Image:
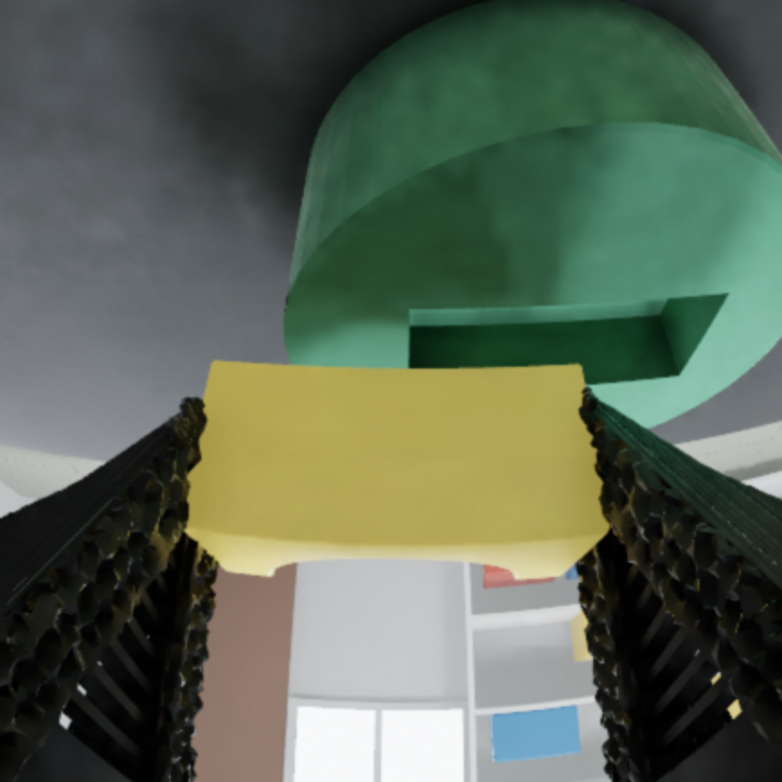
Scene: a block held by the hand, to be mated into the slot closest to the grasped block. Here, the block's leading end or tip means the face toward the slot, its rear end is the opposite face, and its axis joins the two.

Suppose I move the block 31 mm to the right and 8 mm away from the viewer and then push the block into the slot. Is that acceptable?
Yes. It's already straight, so go ahead.
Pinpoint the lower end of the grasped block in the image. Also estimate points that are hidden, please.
(396, 406)
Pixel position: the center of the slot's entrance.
(564, 350)
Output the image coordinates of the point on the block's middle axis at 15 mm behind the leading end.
(394, 487)
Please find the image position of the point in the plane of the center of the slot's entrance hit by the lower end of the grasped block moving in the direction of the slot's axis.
(396, 347)
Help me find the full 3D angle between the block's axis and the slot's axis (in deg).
1°
